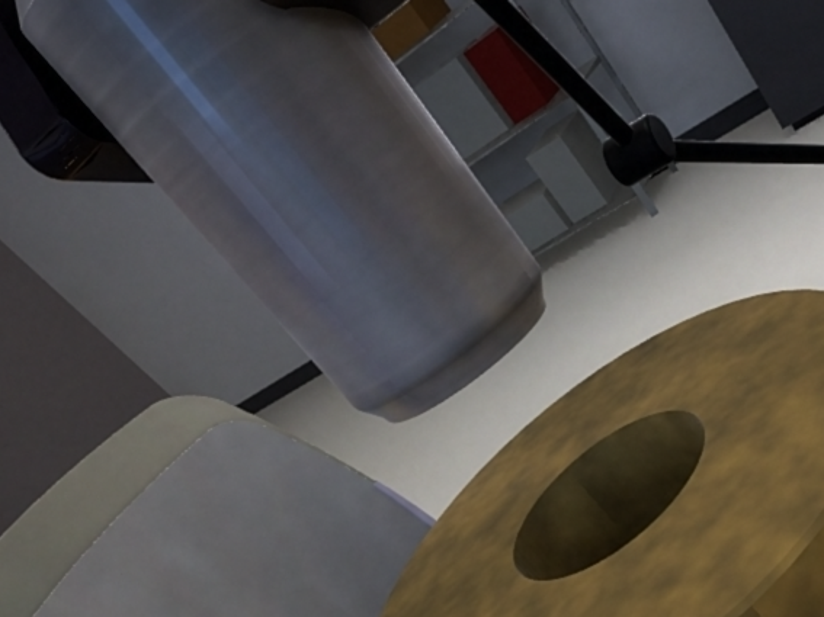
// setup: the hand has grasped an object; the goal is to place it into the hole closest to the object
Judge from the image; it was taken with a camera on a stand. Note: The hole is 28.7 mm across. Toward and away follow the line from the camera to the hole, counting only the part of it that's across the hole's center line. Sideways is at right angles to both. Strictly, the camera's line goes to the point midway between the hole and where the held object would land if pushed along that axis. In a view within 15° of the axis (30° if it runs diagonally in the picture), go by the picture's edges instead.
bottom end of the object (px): (467, 360)
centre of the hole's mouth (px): (606, 491)
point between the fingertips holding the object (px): (254, 92)
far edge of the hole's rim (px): (576, 458)
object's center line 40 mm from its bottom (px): (221, 53)
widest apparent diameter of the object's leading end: 205 px
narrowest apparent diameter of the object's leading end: 39 px
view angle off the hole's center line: 66°
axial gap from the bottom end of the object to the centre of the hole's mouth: 19.8 mm
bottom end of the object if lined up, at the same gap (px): (500, 368)
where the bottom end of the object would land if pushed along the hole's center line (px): (567, 475)

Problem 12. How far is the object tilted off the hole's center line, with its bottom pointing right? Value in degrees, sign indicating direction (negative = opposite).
-3

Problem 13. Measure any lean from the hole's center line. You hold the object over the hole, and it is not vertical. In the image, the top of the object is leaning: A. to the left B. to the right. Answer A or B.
B

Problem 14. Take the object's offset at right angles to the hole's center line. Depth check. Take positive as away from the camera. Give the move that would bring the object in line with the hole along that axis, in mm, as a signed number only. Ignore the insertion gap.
-11.8

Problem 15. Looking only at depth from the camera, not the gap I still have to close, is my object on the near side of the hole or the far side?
It's on the far side.

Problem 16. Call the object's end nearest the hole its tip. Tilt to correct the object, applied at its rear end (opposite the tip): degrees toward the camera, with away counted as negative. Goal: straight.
4°

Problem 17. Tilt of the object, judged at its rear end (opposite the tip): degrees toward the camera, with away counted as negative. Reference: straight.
-4°
